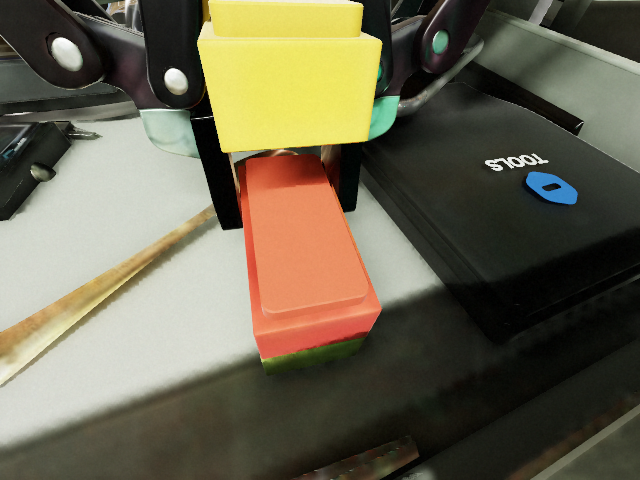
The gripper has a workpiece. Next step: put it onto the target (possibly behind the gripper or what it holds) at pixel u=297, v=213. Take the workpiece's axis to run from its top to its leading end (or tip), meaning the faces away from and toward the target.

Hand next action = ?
Swing the workpiece's top 8.1 deg closer to the camera, pivoting on its leading end. Move the workpiece 5.0 mm right and 26.8 mm closer to the camera. Then guide it straight on.
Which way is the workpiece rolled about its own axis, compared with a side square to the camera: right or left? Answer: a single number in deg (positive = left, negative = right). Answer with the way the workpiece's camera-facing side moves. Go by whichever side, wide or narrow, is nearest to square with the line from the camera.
-6.9
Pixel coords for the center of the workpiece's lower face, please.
[278, 100]
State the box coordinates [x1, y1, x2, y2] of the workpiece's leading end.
[221, 72, 368, 154]
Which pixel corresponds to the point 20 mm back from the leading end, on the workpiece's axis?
[272, 13]
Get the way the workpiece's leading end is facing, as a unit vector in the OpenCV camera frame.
[-0.03, 0.73, 0.69]
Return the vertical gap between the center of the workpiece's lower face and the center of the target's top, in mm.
20.1 mm
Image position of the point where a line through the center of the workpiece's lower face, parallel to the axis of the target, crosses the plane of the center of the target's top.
[280, 158]
